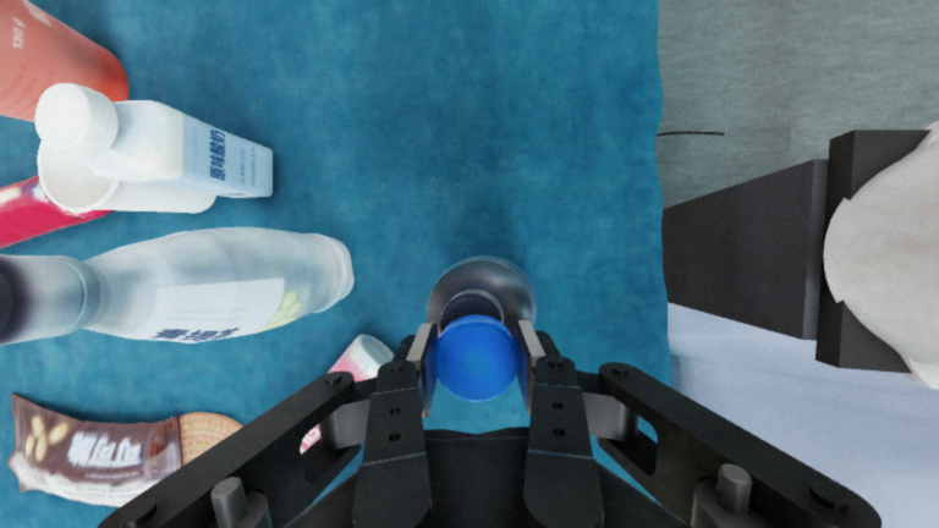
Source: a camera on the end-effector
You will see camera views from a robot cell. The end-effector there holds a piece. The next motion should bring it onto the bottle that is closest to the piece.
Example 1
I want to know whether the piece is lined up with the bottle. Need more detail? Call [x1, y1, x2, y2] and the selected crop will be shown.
[370, 260, 570, 460]
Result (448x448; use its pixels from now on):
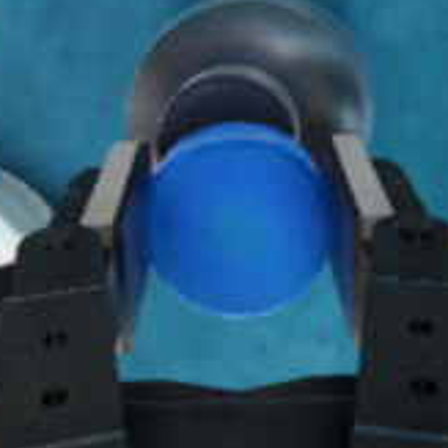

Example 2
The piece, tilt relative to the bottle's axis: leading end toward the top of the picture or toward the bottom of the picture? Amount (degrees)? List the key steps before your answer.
Leading end at (236, 205)
10 mm back along its center line: (237, 220)
If it were straight, that would be at (230, 219)
The difference has a component of 0.4 px toward the bottom of the picture
At about 5.52 px/mm, that's 0.4 / 5.52 = 0.1 mm
Its tail end leans asin(0.1 / 10) = 1° that way, so its leading end points toward the top of the picture
=> up, 1 degree

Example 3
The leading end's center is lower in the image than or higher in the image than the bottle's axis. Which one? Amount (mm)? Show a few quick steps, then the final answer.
Leading end at (236, 205), bottle at (224, 145)
Gap along the axis ≈ 2.2 mm
Pushed straight on, it lands at (238, 202)
Its miss has a component of 56.5 px toward the bottom of the picture
Scale that way ≈ 5.08 px/mm
Offset = 56.5 / 5.08 = 11.1 mm
=> lower, 11.1 mm

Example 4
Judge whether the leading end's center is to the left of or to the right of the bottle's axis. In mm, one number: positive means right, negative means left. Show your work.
Leading end at (236, 205), bottle at (224, 145)
Gap along the axis ≈ 2.2 mm
Pushed straight on, it lands at (238, 202)
Its miss has a component of 13.6 px right
Scale that way ≈ 5.06 px/mm
Offset = 13.6 / 5.06 = 2.7 mm
=> 2.7

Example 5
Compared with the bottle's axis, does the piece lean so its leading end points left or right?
left
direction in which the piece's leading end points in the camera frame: [0.00, -0.02, 1.00]
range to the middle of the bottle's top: 15.6 cm
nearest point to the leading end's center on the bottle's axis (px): (223, 147)
